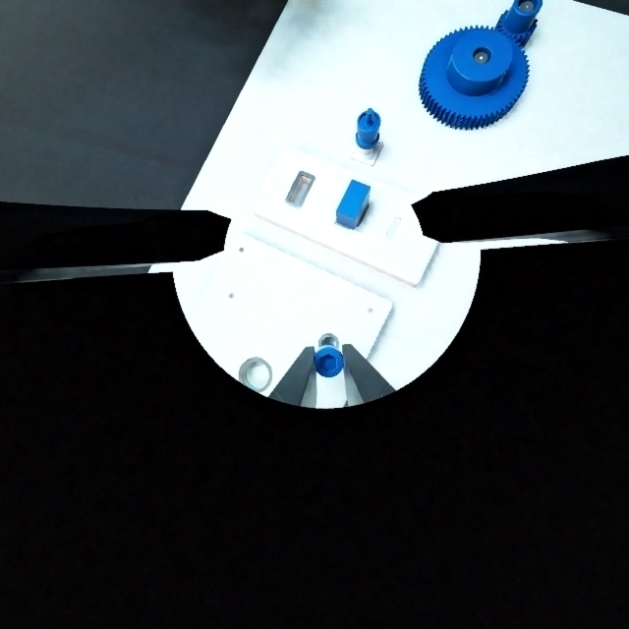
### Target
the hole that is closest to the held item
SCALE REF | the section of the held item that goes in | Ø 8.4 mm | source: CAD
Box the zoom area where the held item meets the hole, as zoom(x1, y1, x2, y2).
zoom(270, 300, 370, 400)
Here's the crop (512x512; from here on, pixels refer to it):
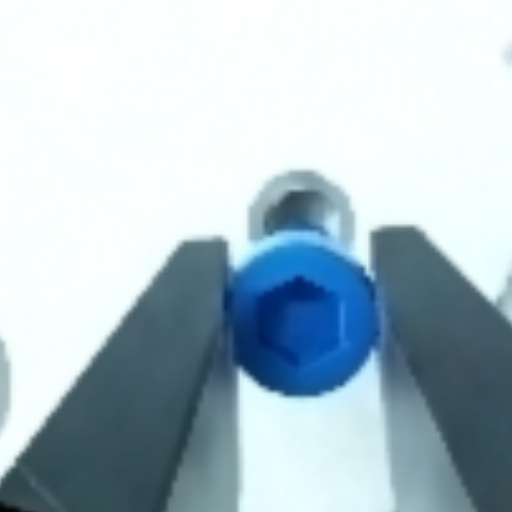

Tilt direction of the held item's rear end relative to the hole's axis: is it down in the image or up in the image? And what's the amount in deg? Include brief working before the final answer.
Leading end at (301, 262)
20 mm back along its center line: (300, 297)
If it were straight, that would be at (286, 271)
The difference has a component of 26.2 px down in the image
At about 11.54 px/mm, that's 26.2 / 11.54 = 2.3 mm
Its rear end leans asin(2.3 / 20) = 7° that way, so its leading end points up in the image
Answer: 7° down

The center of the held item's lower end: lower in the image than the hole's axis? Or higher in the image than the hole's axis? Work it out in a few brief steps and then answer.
Leading end at (301, 262), hole at (301, 224)
Gap along the axis ≈ 24.2 mm
Pushed straight in, it lands at (315, 254)
Its miss has a component of 30.0 px down in the image
Scale that way ≈ 8.55 px/mm
Offset = 30.0 / 8.55 = 3.5 mm
Answer: Lower

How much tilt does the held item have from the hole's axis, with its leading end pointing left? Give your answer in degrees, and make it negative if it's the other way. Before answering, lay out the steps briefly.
Leading end at (301, 262)
20 mm back along its center line: (300, 297)
If it were straight, that would be at (286, 271)
The difference has a component of 14.0 px right
At about 11.54 px/mm, that's 14.0 / 11.54 = 1.2 mm
Its rear end leans asin(1.2 / 20) = 3° that way, so its leading end points left
Answer: +3
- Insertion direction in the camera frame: [0.11, 0.09, 0.99]
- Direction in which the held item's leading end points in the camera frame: [0.05, -0.02, 1.00]
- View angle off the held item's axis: 9°
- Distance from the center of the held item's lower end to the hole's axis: 3.8 mm
